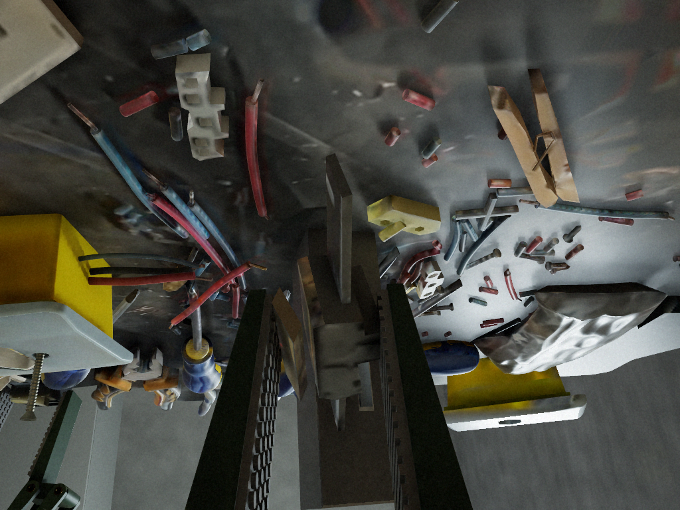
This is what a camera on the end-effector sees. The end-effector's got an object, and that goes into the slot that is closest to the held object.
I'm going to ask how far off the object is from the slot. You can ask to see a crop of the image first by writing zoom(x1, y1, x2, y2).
zoom(220, 220, 510, 510)
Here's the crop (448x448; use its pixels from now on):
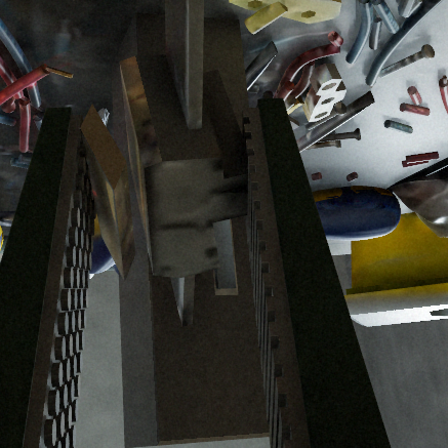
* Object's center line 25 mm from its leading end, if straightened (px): (209, 268)
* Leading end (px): (178, 290)

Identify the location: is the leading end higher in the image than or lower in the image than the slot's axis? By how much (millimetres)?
14 mm lower
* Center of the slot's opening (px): (222, 245)
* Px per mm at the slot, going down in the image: 3.9

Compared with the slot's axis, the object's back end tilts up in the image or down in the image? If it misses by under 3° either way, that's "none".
Up

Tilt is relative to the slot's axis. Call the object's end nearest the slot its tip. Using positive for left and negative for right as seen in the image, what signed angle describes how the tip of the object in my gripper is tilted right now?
-15°

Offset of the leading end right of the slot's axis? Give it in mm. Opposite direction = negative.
-15

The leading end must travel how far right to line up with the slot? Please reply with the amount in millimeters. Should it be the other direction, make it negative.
15

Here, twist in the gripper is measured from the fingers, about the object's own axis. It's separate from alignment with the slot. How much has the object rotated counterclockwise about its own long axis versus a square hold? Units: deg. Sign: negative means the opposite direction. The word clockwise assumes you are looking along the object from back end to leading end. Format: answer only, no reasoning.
11

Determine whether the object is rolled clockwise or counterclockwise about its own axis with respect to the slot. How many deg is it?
5° counterclockwise
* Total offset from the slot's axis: 21 mm
